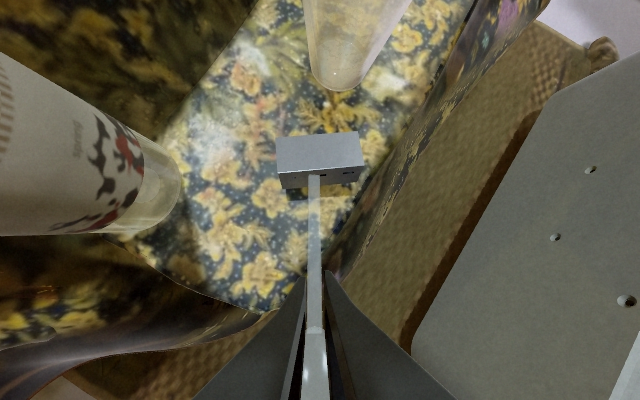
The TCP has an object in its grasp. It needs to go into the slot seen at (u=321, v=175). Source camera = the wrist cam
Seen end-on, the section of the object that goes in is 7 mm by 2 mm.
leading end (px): (314,175)
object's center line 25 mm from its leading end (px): (314,211)
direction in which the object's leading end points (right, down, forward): [-0.02, -0.88, 0.48]
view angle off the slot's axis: 64.6°
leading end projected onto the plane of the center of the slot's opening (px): (313,171)
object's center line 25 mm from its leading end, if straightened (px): (319,213)

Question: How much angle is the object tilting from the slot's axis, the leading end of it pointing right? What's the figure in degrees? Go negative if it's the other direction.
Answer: 5.5

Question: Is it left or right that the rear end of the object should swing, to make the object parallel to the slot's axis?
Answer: right

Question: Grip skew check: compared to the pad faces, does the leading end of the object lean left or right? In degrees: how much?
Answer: 0.4° left

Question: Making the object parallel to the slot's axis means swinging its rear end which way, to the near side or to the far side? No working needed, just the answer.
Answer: far side

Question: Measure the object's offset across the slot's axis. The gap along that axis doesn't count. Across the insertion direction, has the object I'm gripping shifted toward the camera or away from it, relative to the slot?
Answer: It has shifted toward the camera.

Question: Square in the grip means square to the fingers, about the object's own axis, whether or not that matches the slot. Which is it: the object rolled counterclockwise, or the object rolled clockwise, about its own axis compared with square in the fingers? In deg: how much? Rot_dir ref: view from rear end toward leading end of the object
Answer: Can't tell exactly from this view: somewhere between 33.0° clockwise and 8.0° counterclockwise. A closer look or another angle would help.

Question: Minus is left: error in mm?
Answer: -4.5 mm

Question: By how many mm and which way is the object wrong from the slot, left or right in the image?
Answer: 4.5 mm left

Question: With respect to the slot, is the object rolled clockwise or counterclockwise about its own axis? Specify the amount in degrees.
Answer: Can't tell exactly from this view: somewhere between 42.0° clockwise and 1.0° clockwise. I'd look again from closer, or from another side.
